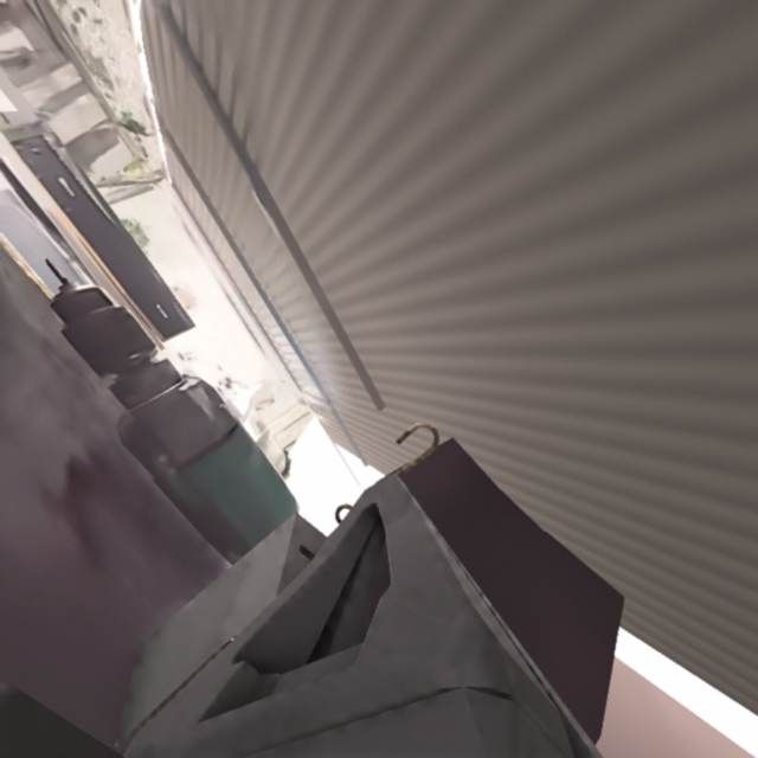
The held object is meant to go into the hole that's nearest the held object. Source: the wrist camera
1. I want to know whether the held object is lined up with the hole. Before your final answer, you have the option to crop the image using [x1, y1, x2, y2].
[260, 490, 380, 610]
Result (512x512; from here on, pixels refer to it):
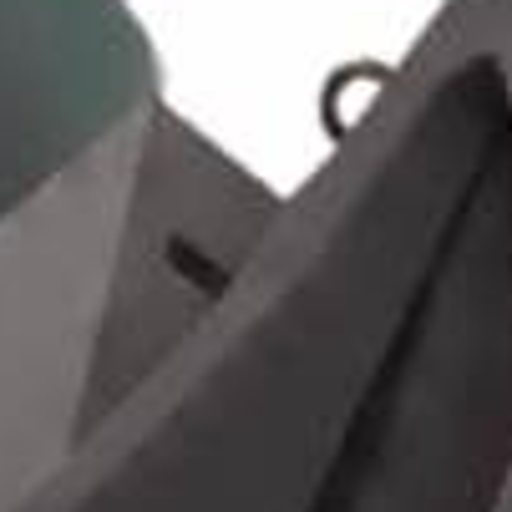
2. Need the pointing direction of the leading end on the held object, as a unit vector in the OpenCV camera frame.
[-0.78, 0.63, -0.01]
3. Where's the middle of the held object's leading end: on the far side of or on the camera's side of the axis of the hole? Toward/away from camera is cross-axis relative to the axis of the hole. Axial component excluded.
far side
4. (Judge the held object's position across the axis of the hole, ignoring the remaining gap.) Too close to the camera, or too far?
Too far.
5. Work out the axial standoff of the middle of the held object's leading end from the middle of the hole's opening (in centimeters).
1.38
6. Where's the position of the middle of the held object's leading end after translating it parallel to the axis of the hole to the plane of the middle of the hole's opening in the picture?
x=211, y=231
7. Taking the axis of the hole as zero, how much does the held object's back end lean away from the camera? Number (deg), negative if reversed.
8
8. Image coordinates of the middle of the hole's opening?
x=209, y=276
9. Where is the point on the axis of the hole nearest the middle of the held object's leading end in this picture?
x=328, y=179
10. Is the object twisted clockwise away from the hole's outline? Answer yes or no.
Yes
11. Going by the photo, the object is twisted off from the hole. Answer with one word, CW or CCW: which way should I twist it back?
CCW
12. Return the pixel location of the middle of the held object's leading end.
x=326, y=137
